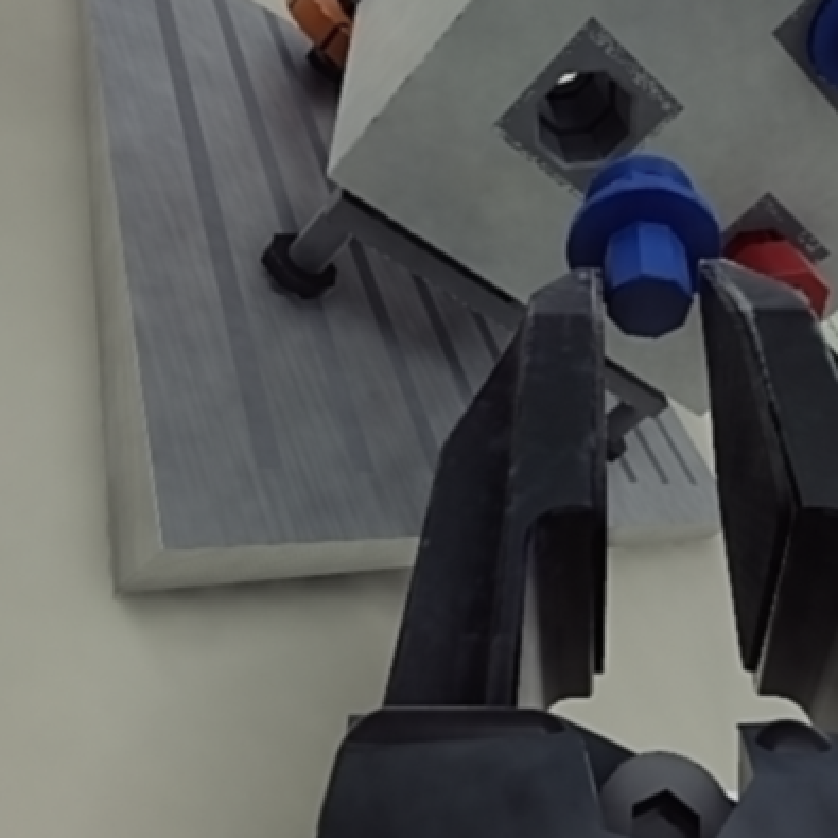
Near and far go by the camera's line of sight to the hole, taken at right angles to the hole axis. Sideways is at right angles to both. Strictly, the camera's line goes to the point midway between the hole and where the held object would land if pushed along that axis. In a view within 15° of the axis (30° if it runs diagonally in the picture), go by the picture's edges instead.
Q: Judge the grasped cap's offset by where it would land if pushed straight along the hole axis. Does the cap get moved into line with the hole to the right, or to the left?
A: left
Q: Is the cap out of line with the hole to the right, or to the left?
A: right
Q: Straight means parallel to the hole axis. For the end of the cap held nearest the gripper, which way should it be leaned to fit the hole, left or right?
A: right
